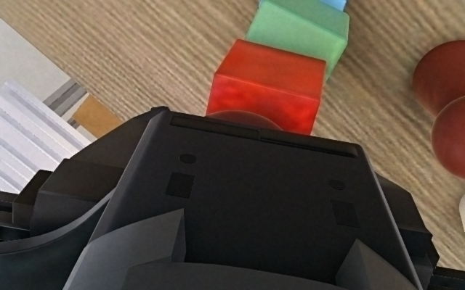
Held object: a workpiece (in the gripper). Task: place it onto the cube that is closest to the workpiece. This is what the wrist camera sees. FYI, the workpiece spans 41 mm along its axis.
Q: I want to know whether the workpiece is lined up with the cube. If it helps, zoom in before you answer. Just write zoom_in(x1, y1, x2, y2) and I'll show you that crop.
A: zoom_in(170, 40, 390, 260)
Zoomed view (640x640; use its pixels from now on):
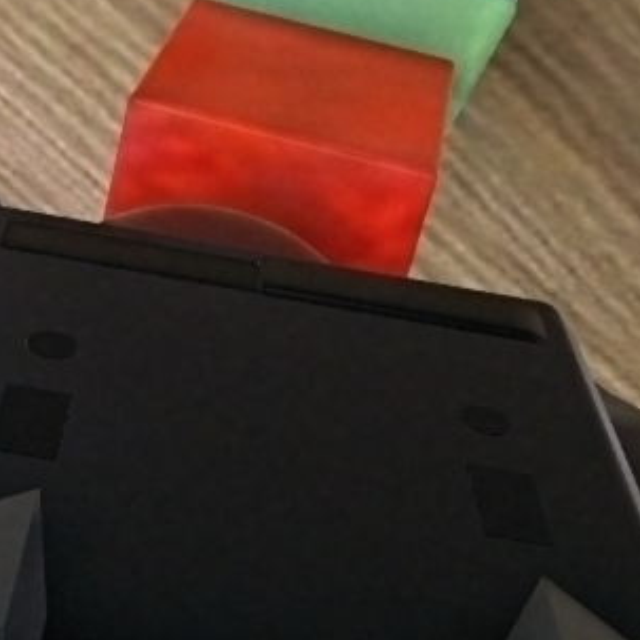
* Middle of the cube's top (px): [248, 273]
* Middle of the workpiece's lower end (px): [199, 319]
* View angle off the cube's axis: 30 degrees
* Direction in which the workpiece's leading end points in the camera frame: [0.12, -0.70, 0.70]
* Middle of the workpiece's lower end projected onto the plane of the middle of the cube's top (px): [218, 270]

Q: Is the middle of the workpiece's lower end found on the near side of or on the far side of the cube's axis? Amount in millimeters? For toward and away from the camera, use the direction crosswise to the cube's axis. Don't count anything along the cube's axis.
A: 0.9 mm to the far side

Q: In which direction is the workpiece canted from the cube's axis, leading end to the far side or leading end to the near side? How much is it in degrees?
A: 13 degrees to the near side
